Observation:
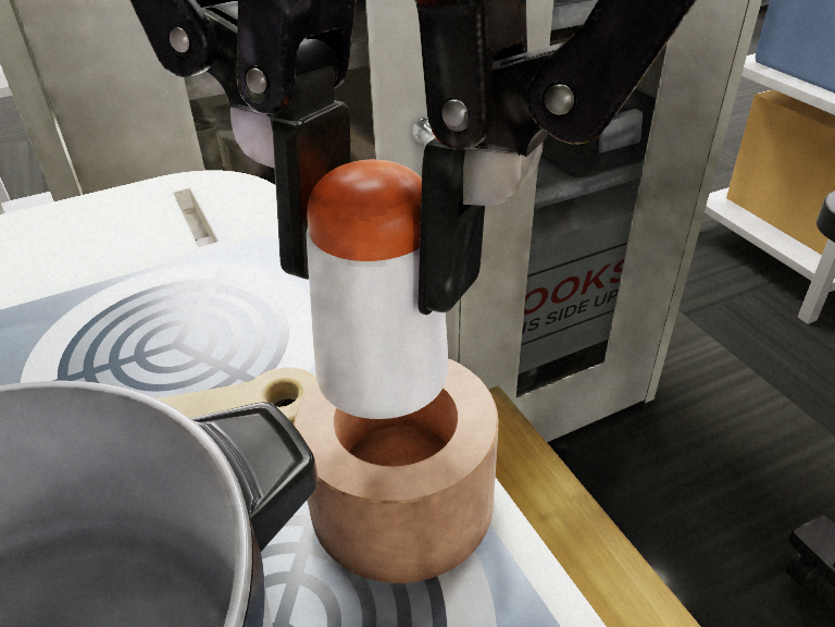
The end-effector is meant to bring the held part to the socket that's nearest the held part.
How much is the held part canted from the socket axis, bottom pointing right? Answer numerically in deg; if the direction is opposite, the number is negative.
-1
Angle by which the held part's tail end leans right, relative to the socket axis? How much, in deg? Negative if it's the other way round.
1
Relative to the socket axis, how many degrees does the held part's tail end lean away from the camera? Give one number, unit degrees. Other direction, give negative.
0
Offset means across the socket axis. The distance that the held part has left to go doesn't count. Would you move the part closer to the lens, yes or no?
No
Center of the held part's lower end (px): [382, 374]
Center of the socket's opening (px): [395, 416]
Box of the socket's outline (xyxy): [333, 373, 457, 466]
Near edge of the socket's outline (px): [400, 466]
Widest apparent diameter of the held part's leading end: 129 px
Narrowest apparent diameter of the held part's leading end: 89 px
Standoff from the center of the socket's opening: 19.7 mm
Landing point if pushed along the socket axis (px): [387, 425]
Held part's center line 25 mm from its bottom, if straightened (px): [376, 299]
